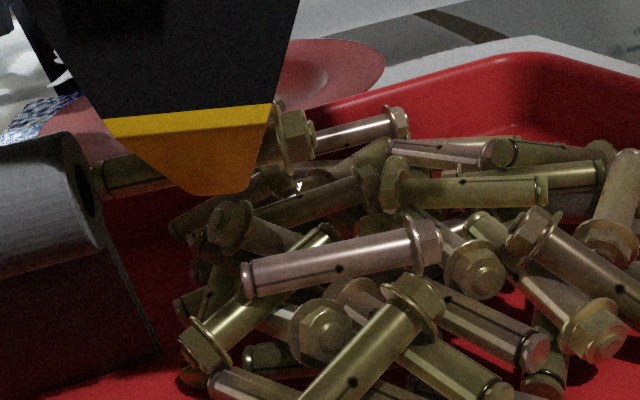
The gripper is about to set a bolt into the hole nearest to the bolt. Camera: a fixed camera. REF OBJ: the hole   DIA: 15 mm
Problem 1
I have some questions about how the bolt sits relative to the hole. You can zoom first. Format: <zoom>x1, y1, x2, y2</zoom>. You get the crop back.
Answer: <zoom>60, 130, 180, 250</zoom>
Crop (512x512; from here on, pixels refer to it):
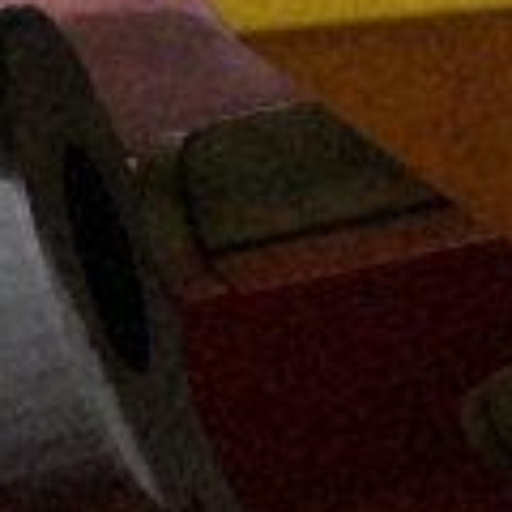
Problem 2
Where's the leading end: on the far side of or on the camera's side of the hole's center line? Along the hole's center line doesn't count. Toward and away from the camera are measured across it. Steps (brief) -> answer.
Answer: Leading end at (168, 220), hole at (107, 259)
Gap along the axis ≈ 3.4 mm
Pushed straight in, it lands at (114, 234)
Its miss has a component of 13.8 px away from the camera
Scale that way ≈ 3.35 px/mm
Offset = 13.8 / 3.35 = 4.1 mm
Final answer: far side
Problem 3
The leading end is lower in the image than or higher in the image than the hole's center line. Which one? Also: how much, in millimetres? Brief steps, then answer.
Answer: Leading end at (168, 220), hole at (107, 259)
Gap along the axis ≈ 3.4 mm
Pushed straight in, it lands at (114, 234)
Its miss has a component of 23.1 px up in the image
Scale that way ≈ 16.01 px/mm
Offset = 23.1 / 16.01 = 1.4 mm
Final answer: 1.4 mm higher
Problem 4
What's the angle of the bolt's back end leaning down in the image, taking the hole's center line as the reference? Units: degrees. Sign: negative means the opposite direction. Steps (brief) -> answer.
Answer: Leading end at (168, 220)
10 mm back along its center line: (318, 186)
If it were straight, that would be at (324, 179)
The difference has a component of 5.5 px down in the image
At about 15.76 px/mm, that's 5.5 / 15.76 = 0.3 mm
Its back end leans asin(0.3 / 10) = 2° that way, so its leading end points up in the image
Final answer: +2
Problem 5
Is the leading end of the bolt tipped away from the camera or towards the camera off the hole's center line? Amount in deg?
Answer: 11° away
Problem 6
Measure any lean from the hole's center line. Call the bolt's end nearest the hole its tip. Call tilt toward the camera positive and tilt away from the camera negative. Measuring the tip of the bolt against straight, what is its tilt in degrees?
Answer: -11°
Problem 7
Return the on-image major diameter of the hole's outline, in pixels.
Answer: 243
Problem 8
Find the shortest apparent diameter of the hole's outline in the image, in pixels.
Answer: 52
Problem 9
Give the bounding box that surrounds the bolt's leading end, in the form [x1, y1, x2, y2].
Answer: [128, 137, 205, 302]
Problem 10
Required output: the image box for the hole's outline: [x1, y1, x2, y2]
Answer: [63, 142, 149, 375]
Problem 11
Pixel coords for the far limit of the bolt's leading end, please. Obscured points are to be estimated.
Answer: (199, 212)
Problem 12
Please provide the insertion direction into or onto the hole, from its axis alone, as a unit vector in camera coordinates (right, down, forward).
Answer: [-0.95, 0.27, -0.13]
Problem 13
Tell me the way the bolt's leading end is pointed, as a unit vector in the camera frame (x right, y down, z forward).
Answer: [-0.98, 0.21, 0.06]
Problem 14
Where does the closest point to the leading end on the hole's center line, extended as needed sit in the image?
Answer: (162, 245)
